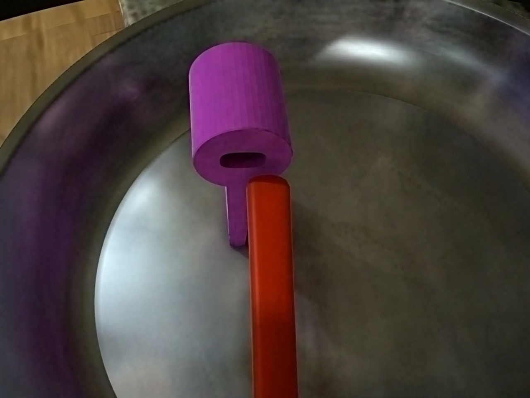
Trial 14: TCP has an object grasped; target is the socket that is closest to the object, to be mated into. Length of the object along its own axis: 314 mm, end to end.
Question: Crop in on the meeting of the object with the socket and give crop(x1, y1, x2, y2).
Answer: crop(160, 130, 380, 350)
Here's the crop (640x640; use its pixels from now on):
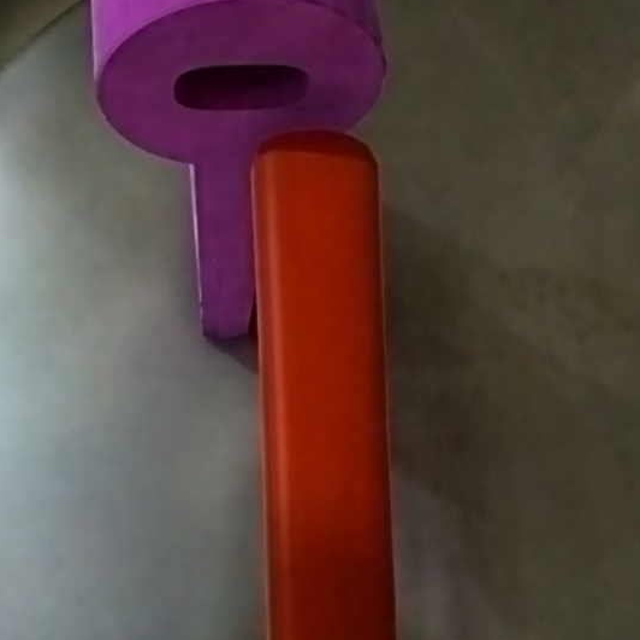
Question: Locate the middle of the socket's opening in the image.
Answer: [241, 88]
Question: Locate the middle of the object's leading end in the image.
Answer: [313, 138]
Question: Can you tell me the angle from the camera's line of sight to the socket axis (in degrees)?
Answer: 54.5
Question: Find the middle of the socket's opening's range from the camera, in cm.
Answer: 22.5 cm
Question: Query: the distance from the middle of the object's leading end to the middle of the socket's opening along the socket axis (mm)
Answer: 7.2
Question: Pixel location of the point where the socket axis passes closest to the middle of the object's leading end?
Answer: [246, 132]
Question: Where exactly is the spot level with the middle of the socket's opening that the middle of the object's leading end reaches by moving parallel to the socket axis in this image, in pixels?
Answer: [308, 93]
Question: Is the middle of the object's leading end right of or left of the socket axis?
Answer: Right
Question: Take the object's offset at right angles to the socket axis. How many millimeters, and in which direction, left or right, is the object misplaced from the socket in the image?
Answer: 8.8 mm, right
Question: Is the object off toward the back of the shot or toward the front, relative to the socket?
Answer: Toward the back
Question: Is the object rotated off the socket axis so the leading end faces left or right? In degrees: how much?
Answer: 4.1 degrees right
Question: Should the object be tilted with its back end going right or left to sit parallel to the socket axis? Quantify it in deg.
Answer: 4.1 degrees right
